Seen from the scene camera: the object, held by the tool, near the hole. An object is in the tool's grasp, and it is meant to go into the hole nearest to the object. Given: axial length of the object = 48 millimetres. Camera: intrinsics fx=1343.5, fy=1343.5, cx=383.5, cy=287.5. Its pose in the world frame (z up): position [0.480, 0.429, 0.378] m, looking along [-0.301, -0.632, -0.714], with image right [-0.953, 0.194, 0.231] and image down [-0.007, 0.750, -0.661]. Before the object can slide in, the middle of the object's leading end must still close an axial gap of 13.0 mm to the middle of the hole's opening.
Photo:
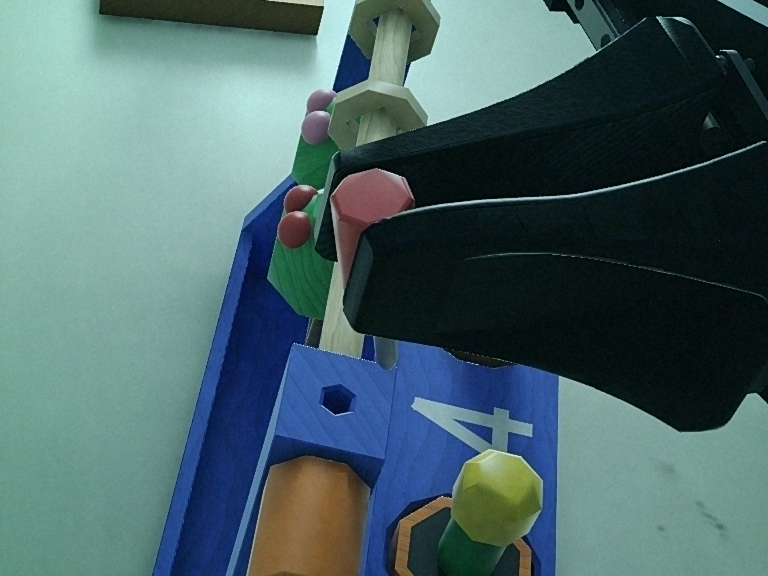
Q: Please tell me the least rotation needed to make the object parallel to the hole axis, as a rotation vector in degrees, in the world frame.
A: [0, -17, 0]
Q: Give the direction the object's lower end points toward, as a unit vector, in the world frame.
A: [-0.29, 0.00, -0.96]
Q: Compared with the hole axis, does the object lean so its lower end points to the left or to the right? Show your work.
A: Lower end at (387, 366)
30 mm back along its center line: (378, 265)
If it were straight, that would be at (427, 260)
The difference has a component of 44.5 px to the left
At about 5.73 px/mm, that's 44.5 / 5.73 = 7.8 mm
Its rear end leans asin(7.8 / 30) = 15° that way, so its lower end points to the right
Answer: right
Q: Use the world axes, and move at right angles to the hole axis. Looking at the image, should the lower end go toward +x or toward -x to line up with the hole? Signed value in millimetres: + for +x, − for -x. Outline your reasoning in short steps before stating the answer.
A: Move to the right ≈ -6.9 mm, along [-0.90, 0.44, 0.00]
Move away from the viewer ≈ -1.2 mm, along [-0.44, -0.90, 0.00]
x: -6.9 × -0.9 + -1.2 × -0.44 = 6.7 mm
Answer: +6.7
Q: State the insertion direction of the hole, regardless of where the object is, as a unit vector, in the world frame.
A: [0.00, 0.00, -1.00]
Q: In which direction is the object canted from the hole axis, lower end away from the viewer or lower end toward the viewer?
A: away
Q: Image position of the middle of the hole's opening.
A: (337, 399)
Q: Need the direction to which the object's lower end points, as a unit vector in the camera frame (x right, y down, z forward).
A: [0.06, 0.63, 0.77]
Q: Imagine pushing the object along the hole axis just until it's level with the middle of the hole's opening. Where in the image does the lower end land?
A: (372, 407)
